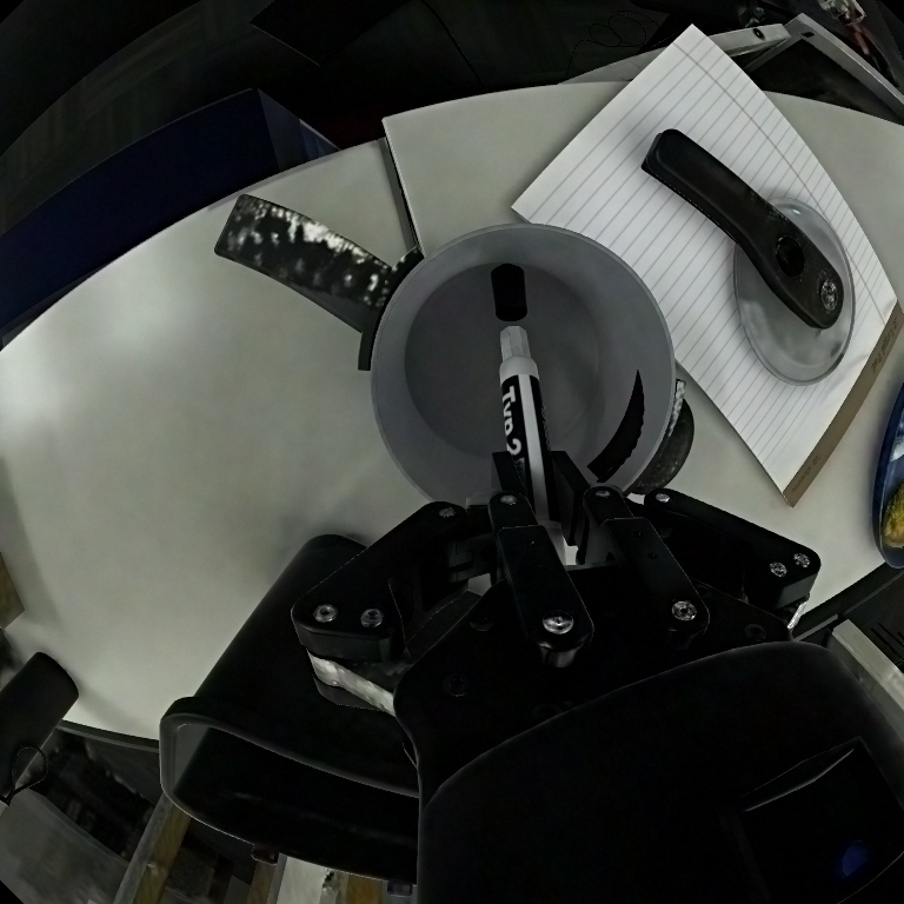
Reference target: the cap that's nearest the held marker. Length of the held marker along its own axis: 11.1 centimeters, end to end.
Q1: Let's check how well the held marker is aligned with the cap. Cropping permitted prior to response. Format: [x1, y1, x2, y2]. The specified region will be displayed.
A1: [430, 280, 590, 440]
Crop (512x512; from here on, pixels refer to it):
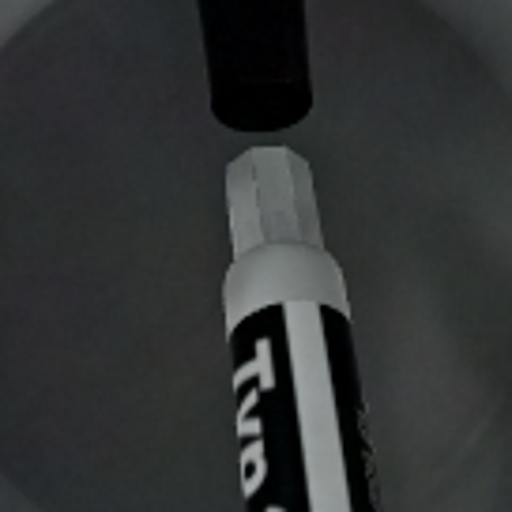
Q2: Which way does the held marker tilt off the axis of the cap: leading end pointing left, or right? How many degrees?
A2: left, 2°
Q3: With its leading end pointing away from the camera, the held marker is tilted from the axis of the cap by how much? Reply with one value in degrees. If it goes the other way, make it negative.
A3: 13
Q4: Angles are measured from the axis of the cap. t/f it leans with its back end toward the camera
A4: true
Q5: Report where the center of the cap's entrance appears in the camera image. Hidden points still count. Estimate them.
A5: [262, 107]
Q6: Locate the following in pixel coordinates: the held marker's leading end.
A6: [266, 175]
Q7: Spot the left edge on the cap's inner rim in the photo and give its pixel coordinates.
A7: [220, 111]
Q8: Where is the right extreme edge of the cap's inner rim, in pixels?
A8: [305, 103]
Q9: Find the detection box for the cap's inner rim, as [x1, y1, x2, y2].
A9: [220, 83, 304, 129]
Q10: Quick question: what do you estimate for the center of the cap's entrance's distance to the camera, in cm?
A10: 21.7 cm
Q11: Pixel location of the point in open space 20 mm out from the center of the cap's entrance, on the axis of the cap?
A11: [273, 218]
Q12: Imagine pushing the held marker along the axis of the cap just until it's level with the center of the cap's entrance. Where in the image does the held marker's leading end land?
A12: [258, 94]
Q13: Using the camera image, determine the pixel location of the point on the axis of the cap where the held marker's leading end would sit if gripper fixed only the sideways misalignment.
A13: [270, 187]
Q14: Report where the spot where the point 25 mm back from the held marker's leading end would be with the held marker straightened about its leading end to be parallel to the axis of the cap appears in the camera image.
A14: [281, 328]
